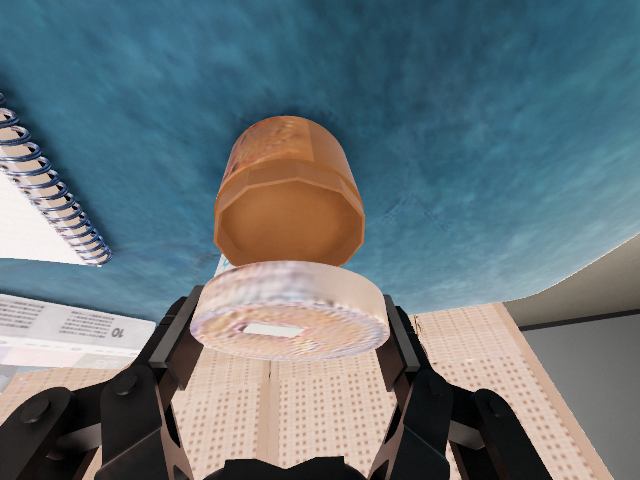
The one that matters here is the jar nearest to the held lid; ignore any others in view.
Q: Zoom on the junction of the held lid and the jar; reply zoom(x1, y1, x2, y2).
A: zoom(160, 120, 420, 380)
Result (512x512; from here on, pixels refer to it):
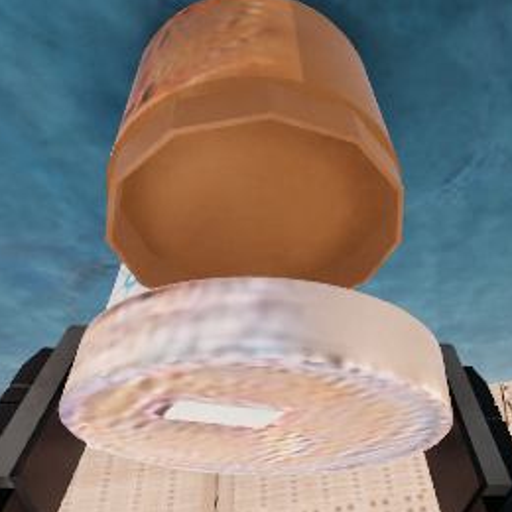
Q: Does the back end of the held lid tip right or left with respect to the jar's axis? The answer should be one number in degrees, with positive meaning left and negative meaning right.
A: 6
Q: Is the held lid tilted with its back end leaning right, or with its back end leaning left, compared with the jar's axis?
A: Left
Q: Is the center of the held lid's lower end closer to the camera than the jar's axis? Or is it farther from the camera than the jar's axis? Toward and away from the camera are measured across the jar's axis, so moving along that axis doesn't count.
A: Farther
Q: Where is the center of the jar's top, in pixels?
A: (262, 241)
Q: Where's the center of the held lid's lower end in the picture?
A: (267, 372)
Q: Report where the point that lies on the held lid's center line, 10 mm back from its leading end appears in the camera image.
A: (264, 414)
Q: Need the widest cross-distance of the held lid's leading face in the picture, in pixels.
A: 358
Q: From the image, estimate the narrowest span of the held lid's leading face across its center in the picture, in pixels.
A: 148
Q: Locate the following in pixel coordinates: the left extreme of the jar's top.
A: (108, 247)
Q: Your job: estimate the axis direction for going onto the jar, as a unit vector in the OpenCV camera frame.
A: [-0.11, -0.75, 0.65]
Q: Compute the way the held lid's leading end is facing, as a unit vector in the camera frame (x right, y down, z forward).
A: [-0.01, -0.76, 0.65]
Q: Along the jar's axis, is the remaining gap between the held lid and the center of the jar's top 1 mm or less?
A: No
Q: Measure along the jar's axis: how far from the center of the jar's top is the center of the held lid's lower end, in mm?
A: 28.8 mm
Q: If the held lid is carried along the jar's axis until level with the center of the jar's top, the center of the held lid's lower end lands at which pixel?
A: (263, 277)
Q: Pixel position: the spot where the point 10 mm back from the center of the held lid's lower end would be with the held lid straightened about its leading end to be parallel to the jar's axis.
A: (268, 414)
